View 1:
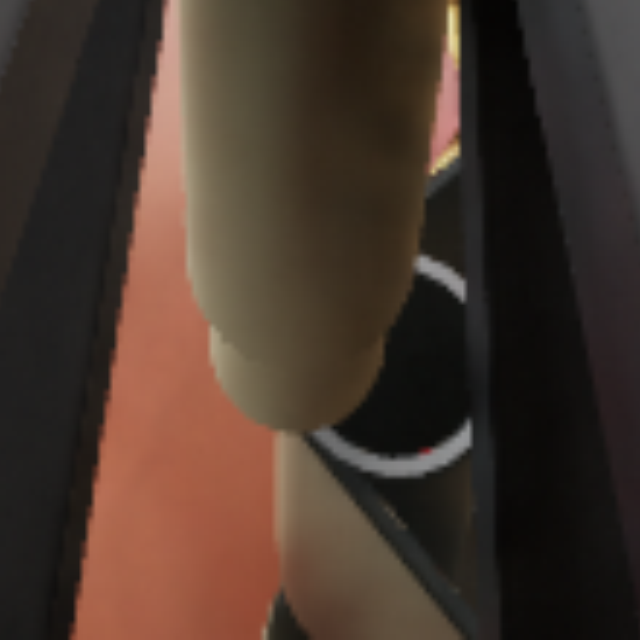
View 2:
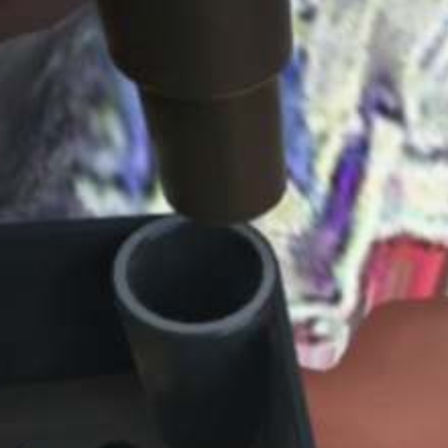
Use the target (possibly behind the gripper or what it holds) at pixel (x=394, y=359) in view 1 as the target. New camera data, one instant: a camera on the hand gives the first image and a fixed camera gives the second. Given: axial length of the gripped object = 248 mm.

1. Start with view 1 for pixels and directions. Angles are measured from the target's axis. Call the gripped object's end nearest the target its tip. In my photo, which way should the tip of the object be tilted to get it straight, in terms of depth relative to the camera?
Toward the camera
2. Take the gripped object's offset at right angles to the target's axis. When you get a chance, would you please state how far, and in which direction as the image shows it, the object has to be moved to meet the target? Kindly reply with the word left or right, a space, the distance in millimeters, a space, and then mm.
right 7.8 mm
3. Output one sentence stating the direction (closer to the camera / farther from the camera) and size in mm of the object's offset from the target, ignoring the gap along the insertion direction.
The object is 2.2 mm closer to the camera.
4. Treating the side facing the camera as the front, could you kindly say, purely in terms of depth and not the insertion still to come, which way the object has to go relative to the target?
Toward the back
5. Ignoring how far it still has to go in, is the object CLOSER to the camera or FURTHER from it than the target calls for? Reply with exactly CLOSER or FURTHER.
CLOSER
